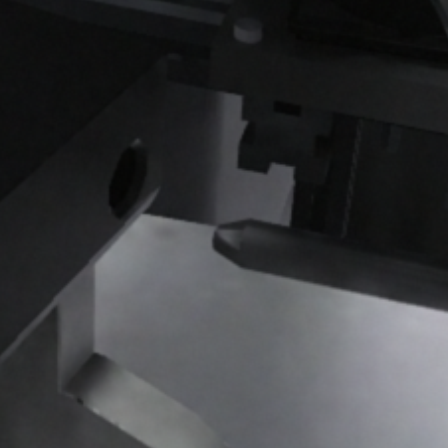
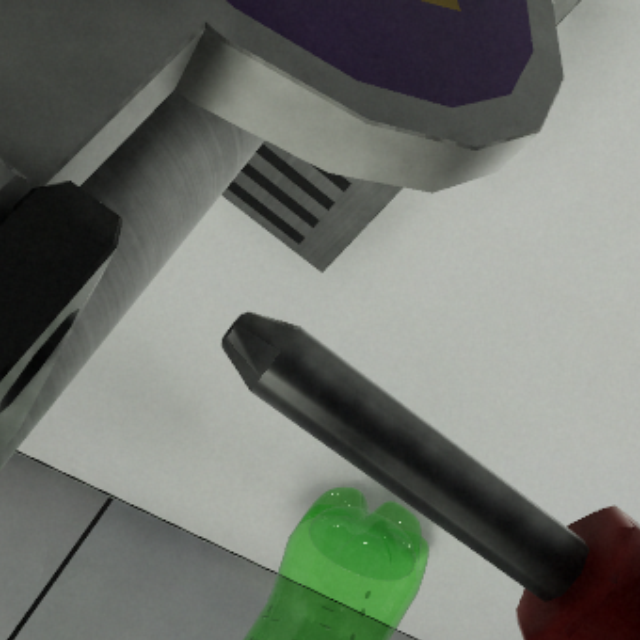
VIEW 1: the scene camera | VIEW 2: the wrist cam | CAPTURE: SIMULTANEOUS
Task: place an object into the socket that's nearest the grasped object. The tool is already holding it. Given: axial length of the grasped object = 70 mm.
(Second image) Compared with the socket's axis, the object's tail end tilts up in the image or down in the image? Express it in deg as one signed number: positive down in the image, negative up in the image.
2
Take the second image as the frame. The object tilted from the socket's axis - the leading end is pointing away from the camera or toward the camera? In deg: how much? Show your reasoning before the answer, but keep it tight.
If it were straight, the object would be seen about 93° from end-on
It's seen about 86° from end-on
Its tail end leans 93 - 86 = 7° toward the camera, so its leading end points away from the camera
=> away, 7 degrees
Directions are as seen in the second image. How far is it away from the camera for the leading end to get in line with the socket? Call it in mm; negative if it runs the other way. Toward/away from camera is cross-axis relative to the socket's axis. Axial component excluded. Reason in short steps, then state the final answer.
The second image: leading end at (231,326), socket at (33,358)
The first image: leading end at (215,237), socket at (125,178)
Let g be the gap along the axis, d the offset away from the second image's camera, and s the offset downward in the second image
s ≈ -10.0 mm
In the second image it looks 9.3 mm out along the axis: 1.0 g + 0.09 d + 0.01 s = 9.3
In the first image it looks 3.3 mm across the axis (down is positive): 0.93 d - 0.37 s = 3.3
Solving: g = 9.4 mm, d = -0.4 mm
=> 0.4
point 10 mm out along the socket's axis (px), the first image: (204,205)
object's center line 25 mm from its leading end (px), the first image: (414,279)
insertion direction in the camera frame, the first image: [-0.94, -0.32, 0.15]
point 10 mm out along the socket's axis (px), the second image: (159,437)
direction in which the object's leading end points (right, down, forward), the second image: [-0.77, -0.58, -0.26]
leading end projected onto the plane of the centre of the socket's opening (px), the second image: (118,246)
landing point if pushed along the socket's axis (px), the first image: (145,213)
